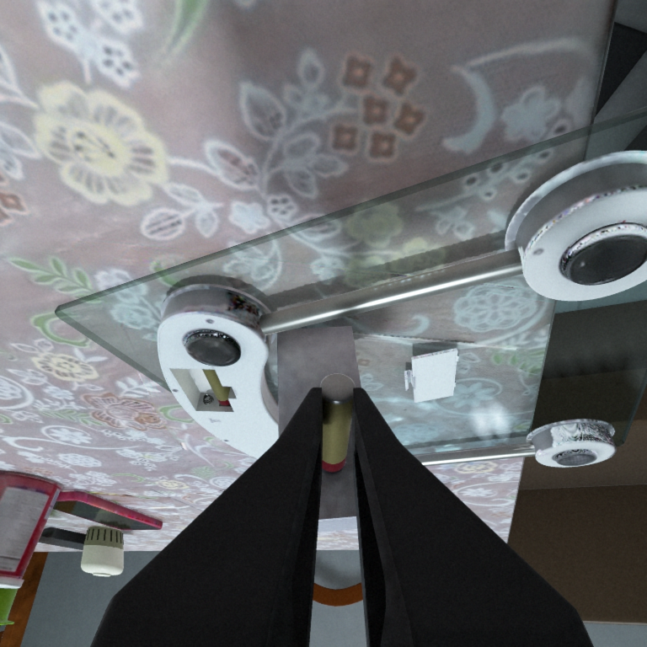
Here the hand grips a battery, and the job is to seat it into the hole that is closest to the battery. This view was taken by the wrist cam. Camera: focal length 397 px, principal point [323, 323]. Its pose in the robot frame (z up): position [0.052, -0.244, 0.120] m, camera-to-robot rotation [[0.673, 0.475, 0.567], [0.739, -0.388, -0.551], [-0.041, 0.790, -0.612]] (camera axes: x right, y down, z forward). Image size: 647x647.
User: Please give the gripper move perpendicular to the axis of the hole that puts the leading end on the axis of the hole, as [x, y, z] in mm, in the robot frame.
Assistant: [-0.2, -0.2, -2.3]
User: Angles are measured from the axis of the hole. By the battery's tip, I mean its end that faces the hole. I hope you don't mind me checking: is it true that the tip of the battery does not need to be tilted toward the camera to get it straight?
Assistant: Yes
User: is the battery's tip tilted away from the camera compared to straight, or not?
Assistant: no
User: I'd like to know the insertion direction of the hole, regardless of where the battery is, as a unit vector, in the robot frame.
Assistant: [0.73, -0.68, 0.00]
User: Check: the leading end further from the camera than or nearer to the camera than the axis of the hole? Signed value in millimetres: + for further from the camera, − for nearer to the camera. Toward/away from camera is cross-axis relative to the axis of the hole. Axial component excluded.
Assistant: -2.3
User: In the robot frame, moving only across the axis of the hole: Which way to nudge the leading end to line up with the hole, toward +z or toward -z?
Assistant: -z
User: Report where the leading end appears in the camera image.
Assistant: [331, 460]
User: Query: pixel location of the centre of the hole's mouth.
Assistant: [330, 458]
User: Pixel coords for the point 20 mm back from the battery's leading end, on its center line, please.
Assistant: [334, 431]
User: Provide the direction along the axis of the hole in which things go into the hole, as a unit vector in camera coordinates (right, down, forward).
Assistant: [-0.01, 0.61, 0.79]
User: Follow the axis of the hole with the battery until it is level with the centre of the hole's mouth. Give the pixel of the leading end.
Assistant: [331, 464]
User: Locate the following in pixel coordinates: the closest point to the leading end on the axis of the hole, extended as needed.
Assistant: [331, 454]
